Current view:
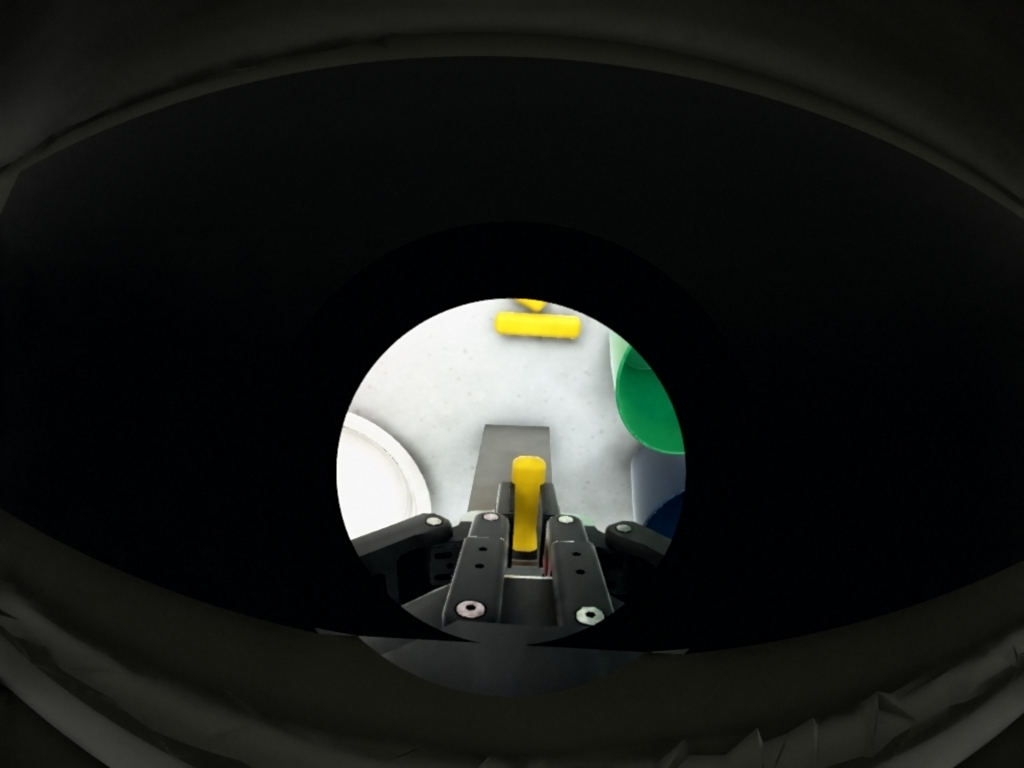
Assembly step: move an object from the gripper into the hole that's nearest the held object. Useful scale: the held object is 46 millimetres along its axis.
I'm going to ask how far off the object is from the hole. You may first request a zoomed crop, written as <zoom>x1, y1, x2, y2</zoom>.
<zoom>470, 430, 610, 570</zoom>
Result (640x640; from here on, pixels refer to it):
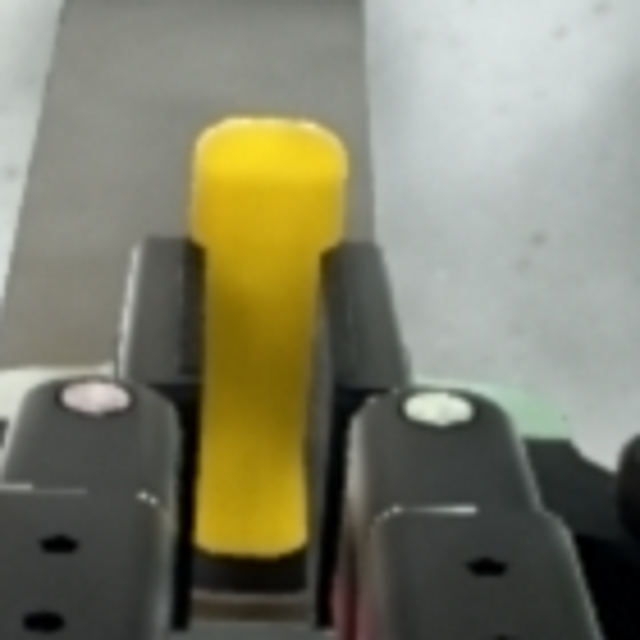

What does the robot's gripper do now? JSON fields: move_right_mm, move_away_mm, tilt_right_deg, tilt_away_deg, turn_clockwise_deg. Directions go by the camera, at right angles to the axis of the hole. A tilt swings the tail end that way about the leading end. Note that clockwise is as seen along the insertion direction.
{"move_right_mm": 0.6, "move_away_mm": 1.6, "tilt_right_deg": -1, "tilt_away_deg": -8, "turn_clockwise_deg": 0}
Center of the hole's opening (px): (249, 554)
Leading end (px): (244, 539)
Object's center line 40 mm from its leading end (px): (270, 185)
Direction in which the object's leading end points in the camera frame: [-0.05, 0.96, 0.27]
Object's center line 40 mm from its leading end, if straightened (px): (258, 215)
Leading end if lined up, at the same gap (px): (250, 529)
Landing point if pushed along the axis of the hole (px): (242, 565)
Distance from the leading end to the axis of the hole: 1.7 mm
